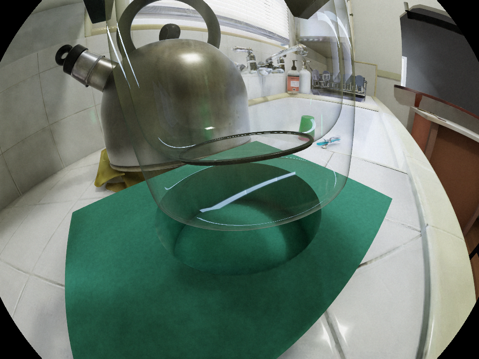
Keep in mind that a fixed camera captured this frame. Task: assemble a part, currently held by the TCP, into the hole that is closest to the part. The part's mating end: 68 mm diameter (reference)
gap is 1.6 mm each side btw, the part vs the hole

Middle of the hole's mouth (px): (236, 200)
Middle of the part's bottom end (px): (250, 178)
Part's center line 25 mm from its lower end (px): (239, 104)
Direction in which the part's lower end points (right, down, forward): [0.15, 0.92, 0.36]
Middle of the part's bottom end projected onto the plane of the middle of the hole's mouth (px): (251, 211)

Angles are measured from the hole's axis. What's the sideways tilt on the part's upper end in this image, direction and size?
Left, 4.8°

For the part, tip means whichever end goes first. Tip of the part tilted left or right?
Right

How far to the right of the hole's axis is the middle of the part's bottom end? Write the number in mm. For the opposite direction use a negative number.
5.7

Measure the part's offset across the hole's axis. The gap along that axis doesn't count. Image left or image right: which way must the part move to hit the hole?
Image left

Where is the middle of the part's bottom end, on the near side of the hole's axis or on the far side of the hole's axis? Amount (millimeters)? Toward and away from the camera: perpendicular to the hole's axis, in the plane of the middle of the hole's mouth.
Near side, 8.1 mm

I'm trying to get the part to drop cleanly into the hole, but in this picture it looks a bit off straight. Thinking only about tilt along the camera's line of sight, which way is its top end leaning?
Away from the camera
